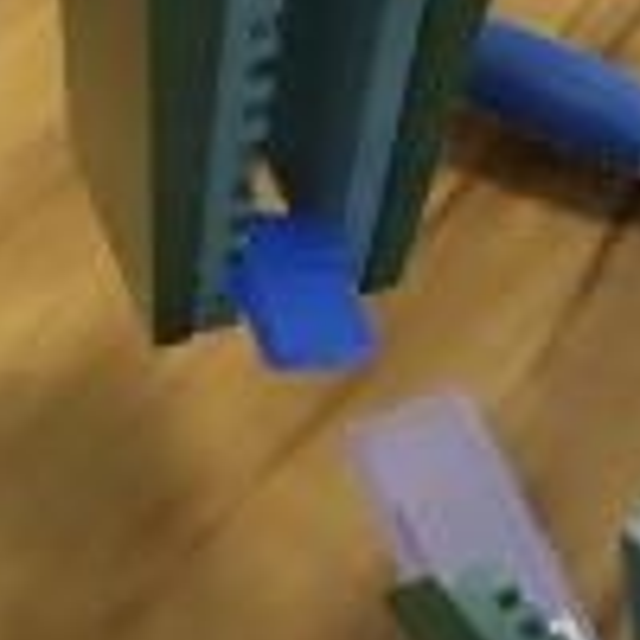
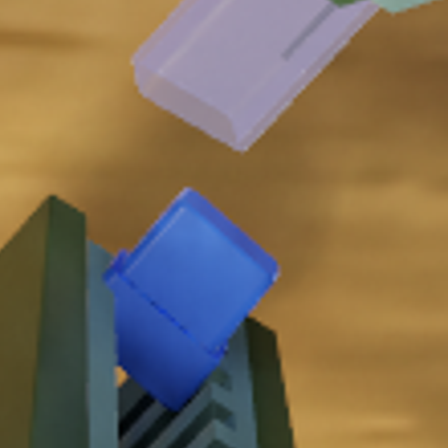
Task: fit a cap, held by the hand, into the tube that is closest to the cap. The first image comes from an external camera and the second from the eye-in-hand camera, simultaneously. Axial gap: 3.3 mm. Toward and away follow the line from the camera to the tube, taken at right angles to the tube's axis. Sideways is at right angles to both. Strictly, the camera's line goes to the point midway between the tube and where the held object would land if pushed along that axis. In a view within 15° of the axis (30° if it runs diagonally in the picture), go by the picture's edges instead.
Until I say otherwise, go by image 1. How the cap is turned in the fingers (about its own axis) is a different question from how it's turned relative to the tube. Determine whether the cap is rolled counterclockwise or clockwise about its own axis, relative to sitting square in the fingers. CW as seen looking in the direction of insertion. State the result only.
counterclockwise

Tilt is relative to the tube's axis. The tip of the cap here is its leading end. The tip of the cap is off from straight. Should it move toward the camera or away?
toward

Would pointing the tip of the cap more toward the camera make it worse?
No

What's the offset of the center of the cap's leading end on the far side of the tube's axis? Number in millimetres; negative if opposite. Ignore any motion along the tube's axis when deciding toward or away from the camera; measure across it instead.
-8.5

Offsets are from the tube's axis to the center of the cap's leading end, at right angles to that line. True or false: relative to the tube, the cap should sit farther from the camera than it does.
True

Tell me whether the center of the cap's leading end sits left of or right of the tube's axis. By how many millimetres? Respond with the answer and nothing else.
3.7 mm left

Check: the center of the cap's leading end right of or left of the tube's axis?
left

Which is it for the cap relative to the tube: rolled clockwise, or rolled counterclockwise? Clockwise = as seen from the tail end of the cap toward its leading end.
counterclockwise
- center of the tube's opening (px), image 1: (403, 417)
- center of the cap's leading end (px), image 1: (323, 358)
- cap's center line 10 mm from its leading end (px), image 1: (279, 254)
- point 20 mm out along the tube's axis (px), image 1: (313, 235)
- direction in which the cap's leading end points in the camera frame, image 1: [0.32, 0.78, -0.53]
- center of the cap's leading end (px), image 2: (231, 231)
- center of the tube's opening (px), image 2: (187, 105)
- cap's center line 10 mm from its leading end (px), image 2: (148, 330)
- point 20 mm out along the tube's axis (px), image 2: (24, 282)
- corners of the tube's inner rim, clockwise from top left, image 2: (136, 61), (231, 116), (239, 148), (142, 93)
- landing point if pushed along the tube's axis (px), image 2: (260, 201)
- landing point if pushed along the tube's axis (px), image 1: (339, 391)

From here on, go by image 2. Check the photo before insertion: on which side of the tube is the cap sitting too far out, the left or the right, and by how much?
The right, 8.7 mm

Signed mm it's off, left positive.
-8.7 mm
